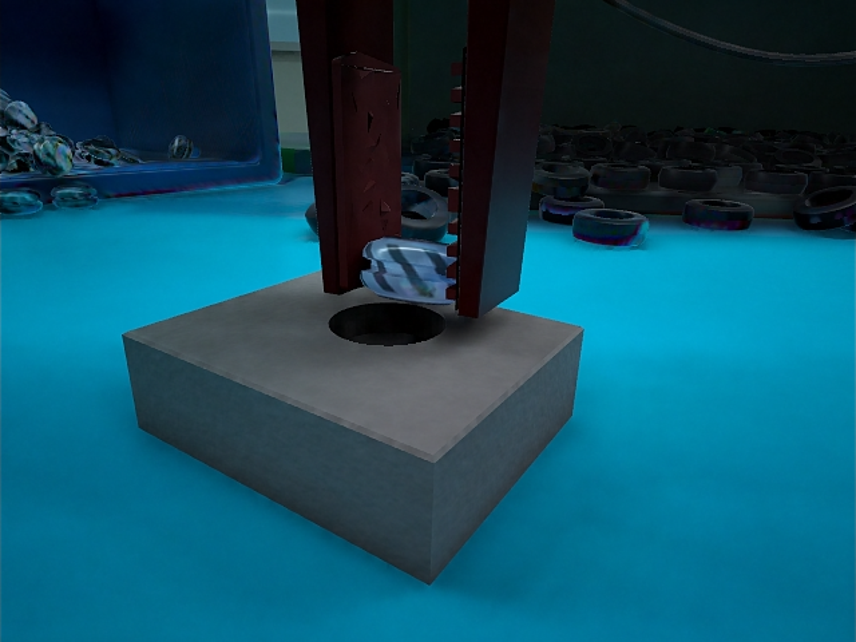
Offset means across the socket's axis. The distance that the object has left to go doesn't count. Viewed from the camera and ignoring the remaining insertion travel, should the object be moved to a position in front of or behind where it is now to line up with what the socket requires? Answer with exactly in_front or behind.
in_front
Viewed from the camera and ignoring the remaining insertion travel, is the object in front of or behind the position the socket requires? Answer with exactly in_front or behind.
behind
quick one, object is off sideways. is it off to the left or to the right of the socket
to the right
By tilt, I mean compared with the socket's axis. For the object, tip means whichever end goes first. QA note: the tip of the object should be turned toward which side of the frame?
Right
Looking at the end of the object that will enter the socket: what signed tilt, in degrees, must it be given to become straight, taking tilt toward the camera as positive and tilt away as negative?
-14.8°
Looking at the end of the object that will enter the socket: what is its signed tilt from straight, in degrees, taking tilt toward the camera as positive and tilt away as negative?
14.8°
